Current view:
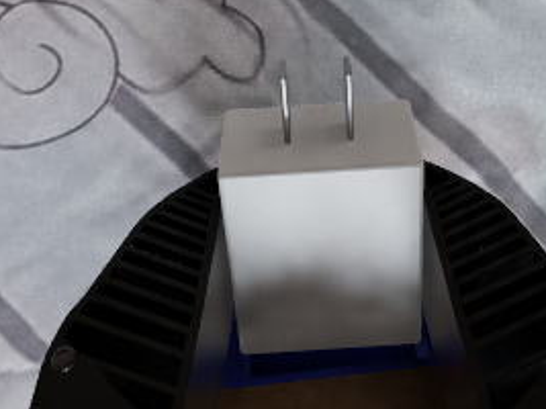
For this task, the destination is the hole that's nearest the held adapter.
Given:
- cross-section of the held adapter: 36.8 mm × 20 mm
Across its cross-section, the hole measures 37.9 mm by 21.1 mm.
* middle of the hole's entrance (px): (332,329)
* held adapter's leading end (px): (329,311)
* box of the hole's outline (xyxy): [244, 287, 430, 377]
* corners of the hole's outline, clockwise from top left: (245,305), (410,287), (430,356), (244,377)
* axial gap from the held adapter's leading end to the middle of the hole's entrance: 4.8 mm
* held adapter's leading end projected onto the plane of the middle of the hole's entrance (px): (330,329)
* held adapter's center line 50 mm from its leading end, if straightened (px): (314,99)
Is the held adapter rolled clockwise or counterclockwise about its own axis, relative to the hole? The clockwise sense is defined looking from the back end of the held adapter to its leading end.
clockwise
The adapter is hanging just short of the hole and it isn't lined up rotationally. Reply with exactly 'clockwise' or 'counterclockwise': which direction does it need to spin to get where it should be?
counterclockwise
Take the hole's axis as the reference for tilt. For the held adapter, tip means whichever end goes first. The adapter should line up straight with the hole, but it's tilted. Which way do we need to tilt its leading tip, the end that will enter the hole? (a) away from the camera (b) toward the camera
b
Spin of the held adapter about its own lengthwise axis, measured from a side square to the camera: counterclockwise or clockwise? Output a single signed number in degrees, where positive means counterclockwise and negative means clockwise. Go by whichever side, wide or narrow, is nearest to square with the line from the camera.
0
